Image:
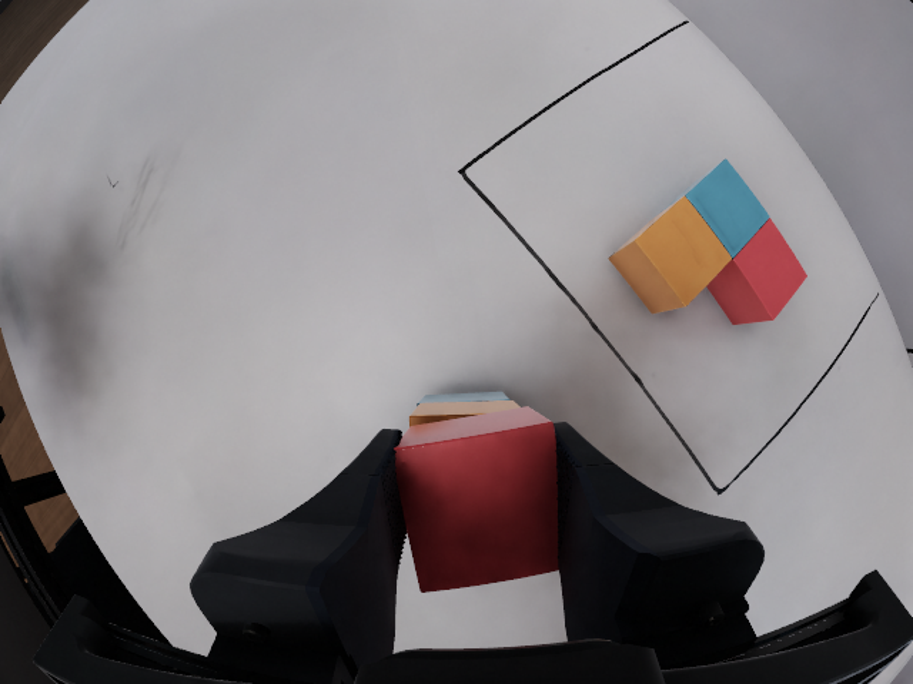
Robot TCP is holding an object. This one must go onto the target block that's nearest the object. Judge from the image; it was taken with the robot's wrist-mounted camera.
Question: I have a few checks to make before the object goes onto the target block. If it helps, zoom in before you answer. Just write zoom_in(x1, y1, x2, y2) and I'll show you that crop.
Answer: zoom_in(360, 340, 620, 600)
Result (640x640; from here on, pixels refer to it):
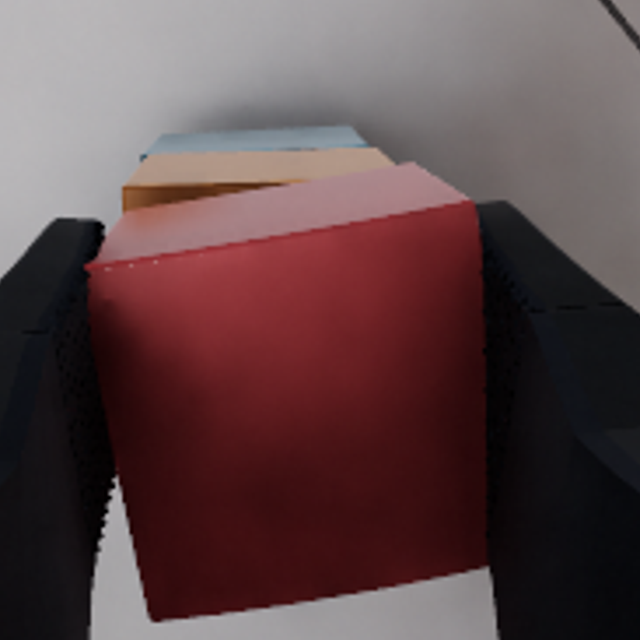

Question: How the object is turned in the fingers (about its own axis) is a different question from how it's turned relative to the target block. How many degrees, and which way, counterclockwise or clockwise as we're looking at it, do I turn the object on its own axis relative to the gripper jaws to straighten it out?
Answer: 8 degrees clockwise

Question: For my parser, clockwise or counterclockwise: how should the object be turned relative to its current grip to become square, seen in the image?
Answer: clockwise

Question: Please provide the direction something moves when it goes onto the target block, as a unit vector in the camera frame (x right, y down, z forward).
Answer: [0.02, 0.03, 1.00]

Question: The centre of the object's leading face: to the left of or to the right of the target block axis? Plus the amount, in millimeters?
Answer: 3.3 mm right

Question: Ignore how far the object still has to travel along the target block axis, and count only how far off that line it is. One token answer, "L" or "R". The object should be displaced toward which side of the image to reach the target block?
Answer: L

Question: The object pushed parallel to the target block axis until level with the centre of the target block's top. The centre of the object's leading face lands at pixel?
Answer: (292,324)

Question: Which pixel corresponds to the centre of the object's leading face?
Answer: (293,329)

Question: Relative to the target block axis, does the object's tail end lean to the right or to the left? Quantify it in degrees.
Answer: 0°

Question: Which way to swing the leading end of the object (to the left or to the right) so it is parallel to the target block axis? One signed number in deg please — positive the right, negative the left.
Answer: 0

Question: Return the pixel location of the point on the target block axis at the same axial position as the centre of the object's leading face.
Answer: (269,328)

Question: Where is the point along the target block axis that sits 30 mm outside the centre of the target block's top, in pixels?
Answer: (272,394)

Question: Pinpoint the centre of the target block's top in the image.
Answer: (268,323)

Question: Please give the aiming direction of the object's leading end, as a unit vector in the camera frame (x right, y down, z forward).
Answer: [0.01, 0.05, 1.00]

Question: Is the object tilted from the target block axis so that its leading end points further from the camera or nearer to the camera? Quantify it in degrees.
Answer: 1° further

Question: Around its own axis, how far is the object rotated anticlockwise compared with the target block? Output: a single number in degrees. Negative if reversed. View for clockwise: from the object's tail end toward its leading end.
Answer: +8

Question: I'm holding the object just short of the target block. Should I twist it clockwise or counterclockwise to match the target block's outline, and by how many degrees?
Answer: Clockwise, 8 degrees.

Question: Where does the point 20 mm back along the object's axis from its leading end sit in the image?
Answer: (300,372)

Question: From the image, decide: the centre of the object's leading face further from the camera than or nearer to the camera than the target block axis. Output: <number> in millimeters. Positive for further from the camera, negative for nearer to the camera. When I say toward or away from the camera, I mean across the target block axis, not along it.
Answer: +0.5

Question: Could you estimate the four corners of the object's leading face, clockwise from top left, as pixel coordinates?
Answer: (123,210), (415,160), (455,437), (175,484)

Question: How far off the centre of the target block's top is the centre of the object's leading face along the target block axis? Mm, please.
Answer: 2.9 mm

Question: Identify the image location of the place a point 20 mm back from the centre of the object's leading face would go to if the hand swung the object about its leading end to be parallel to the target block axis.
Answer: (299,375)

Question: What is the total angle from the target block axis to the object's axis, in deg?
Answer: 1
